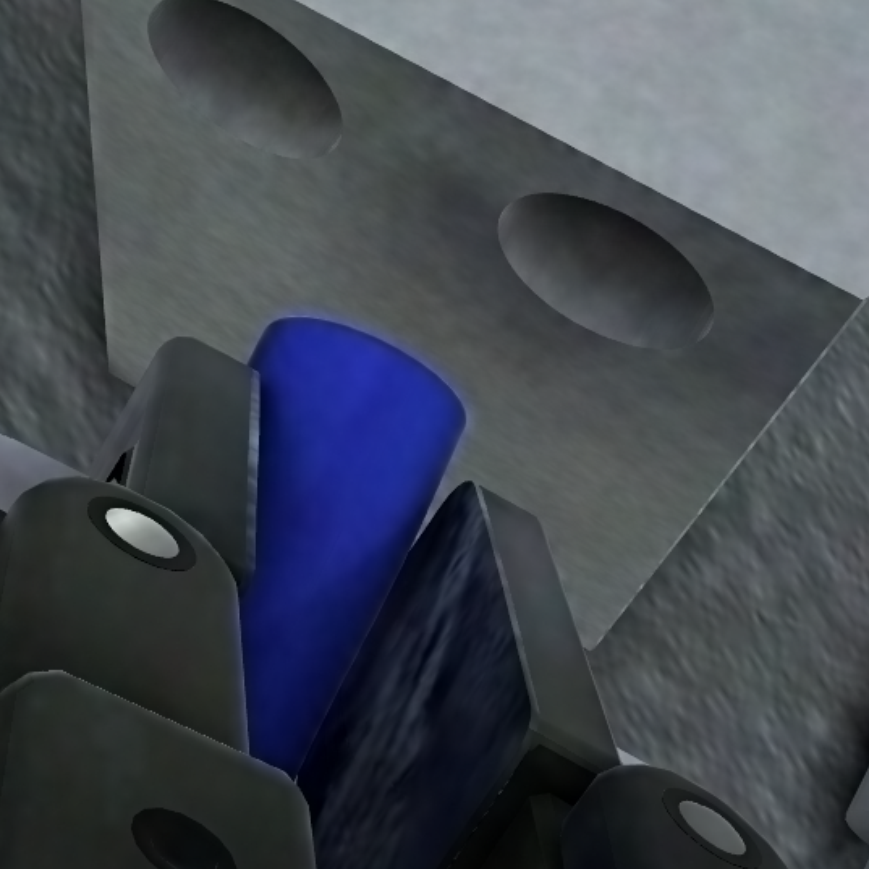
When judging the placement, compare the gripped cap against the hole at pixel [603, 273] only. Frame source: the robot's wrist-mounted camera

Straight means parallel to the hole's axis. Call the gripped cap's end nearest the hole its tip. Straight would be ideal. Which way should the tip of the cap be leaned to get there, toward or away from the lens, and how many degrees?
Away from the lens, 4°

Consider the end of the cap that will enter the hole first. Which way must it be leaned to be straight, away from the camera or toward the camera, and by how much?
Away from the camera, 4°

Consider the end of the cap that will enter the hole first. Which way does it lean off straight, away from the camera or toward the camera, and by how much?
Toward the camera, 4°

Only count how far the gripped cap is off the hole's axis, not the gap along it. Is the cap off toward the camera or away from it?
away

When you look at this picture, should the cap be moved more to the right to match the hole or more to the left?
right

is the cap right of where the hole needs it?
no

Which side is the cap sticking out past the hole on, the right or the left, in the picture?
left

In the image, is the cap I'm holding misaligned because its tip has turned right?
No

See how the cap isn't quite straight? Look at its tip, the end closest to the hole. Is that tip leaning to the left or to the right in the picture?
Left

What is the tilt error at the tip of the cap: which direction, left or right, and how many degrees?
Left, 6°
